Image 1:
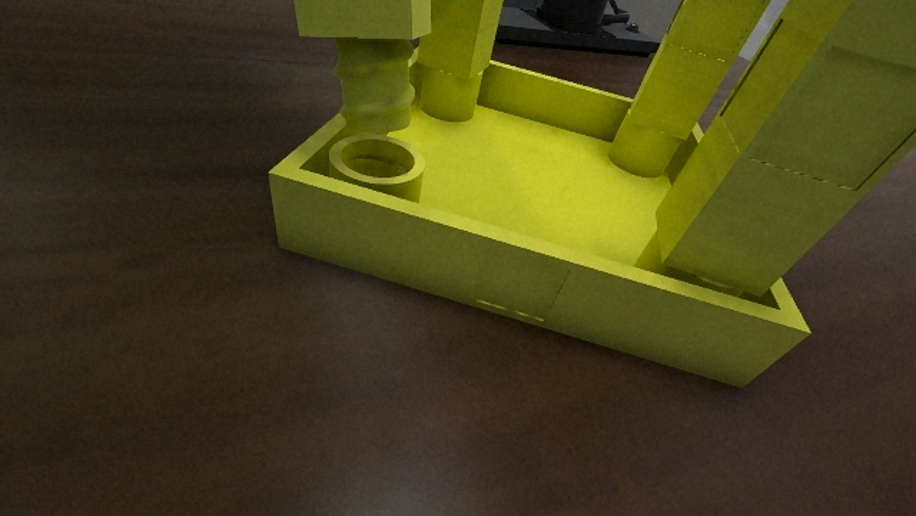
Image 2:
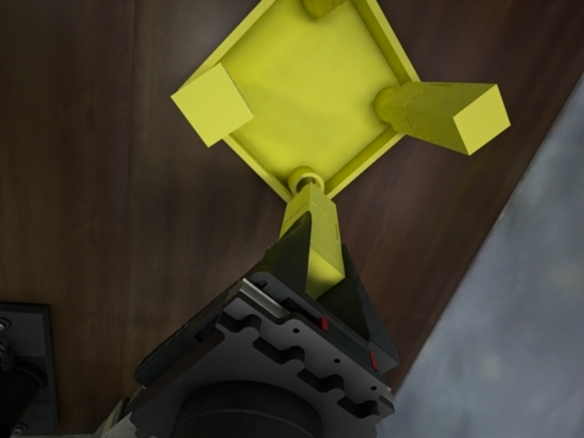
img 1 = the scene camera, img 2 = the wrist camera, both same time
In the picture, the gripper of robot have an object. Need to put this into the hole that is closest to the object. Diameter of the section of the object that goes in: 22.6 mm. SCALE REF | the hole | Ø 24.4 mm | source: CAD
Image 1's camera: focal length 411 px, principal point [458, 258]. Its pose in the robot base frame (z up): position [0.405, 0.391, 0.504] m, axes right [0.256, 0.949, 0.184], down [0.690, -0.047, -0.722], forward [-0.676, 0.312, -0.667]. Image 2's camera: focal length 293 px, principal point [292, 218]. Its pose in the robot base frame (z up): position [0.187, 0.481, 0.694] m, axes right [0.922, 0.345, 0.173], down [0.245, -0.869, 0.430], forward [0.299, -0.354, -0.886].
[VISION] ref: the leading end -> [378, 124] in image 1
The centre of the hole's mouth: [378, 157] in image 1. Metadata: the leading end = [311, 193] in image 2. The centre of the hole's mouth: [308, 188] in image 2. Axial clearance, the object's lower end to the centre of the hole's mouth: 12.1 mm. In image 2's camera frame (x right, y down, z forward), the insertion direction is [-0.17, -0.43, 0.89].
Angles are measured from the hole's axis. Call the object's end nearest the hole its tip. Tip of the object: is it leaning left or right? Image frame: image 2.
Right.

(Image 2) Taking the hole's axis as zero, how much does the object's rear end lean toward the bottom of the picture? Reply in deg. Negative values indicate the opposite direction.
1

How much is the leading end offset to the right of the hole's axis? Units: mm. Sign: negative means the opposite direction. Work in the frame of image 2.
0
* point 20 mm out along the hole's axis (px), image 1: [381, 99]
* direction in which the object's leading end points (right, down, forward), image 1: [-0.02, 0.85, 0.52]
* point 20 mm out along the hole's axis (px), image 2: [313, 196]
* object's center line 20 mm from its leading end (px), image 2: [311, 202]
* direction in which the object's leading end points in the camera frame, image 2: [0.08, -0.45, 0.89]
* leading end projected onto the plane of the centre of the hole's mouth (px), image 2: [308, 189]
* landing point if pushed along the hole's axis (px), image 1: [376, 158]

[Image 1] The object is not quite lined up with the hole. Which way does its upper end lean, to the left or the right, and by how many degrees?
To the left, 8°

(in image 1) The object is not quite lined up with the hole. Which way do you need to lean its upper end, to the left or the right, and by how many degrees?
To the right, 8°

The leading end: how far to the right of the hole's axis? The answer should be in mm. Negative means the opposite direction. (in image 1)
-1

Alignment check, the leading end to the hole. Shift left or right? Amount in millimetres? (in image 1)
1 mm right
